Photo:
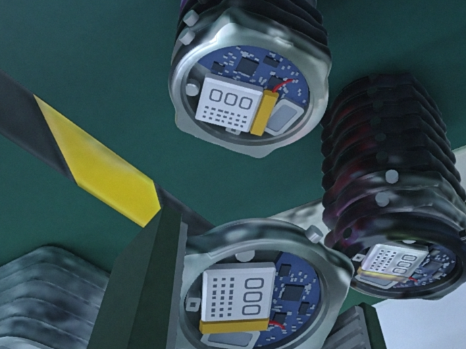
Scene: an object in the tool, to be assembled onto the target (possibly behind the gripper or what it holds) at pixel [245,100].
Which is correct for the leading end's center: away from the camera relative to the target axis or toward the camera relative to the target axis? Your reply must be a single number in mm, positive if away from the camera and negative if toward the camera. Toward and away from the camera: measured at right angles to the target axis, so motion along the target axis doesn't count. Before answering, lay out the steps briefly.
Leading end at [250, 283], target at [245, 100]
Gap along the axis ≈ 43.7 mm
Pushed straight on, it lands at [264, 157]
Its miss has a component of 53.4 px away from the camera
Scale that way ≈ 2.33 px/mm
Offset = 53.4 / 2.33 = 22.9 mm
Answer: +22.9

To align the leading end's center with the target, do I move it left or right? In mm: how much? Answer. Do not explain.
left, 7.7 mm

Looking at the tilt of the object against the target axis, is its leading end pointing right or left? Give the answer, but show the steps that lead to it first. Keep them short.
Leading end at [250, 283]
10 mm back along its center line: [256, 311]
If it were straight, that would be at [246, 319]
The difference has a component of 8.6 px right
At about 4.05 px/mm, that's 8.6 / 4.05 = 2.1 mm
Its back end leans asin(2.1 / 10) = 12° that way, so its leading end points left
Answer: left

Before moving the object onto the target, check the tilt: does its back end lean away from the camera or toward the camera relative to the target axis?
toward
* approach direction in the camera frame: [0.09, -0.77, 0.64]
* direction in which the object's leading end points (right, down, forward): [-0.16, -0.50, 0.85]
